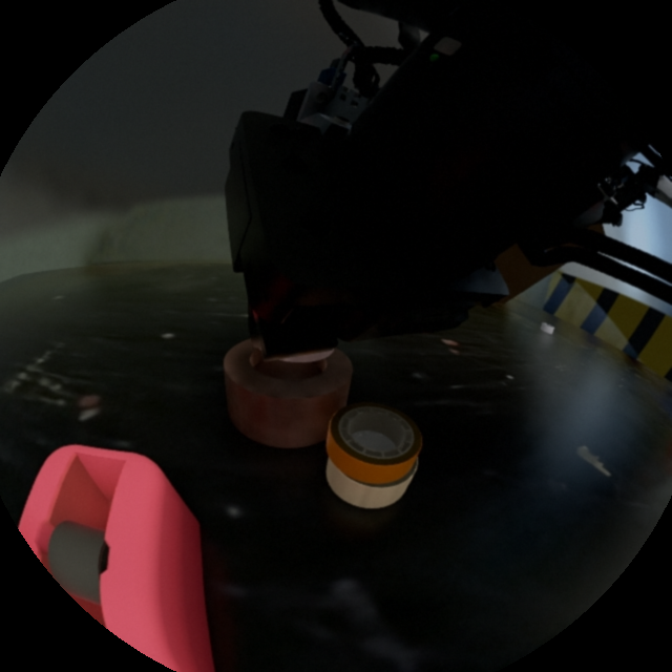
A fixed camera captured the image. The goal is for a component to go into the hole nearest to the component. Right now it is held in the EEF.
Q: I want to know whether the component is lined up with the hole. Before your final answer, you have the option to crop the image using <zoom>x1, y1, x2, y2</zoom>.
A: <zoom>230, 290, 380, 440</zoom>
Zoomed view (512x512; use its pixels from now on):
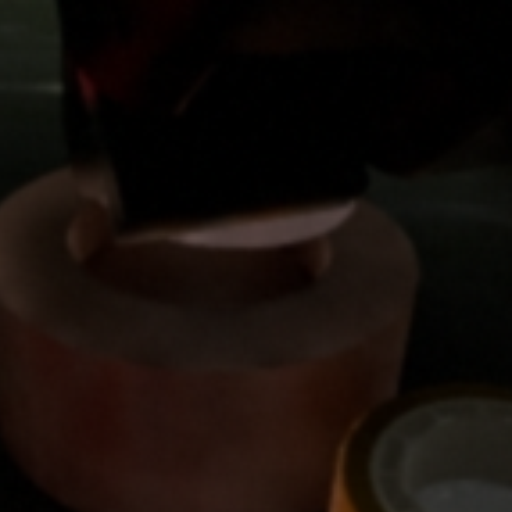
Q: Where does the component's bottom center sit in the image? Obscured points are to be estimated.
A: [225, 186]
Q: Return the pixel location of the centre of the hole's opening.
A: [199, 236]
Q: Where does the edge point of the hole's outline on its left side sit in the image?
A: [70, 227]
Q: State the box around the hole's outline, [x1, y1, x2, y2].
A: [68, 182, 330, 307]
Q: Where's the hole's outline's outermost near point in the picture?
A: [193, 307]
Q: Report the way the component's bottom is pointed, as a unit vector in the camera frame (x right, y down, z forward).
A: [-0.12, 0.92, 0.36]
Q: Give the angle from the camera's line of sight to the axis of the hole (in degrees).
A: 62°
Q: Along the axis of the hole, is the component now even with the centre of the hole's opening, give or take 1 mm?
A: no
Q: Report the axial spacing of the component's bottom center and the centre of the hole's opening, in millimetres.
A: 10 mm
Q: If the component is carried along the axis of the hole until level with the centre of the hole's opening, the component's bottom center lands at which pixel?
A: [221, 239]
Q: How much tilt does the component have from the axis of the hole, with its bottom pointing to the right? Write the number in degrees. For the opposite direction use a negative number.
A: 0
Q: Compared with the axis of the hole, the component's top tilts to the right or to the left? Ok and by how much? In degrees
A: 0°
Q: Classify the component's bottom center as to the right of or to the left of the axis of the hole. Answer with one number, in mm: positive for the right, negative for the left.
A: 4
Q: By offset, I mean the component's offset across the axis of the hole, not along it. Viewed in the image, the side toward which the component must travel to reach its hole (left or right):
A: Left
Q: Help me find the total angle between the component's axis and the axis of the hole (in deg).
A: 1°
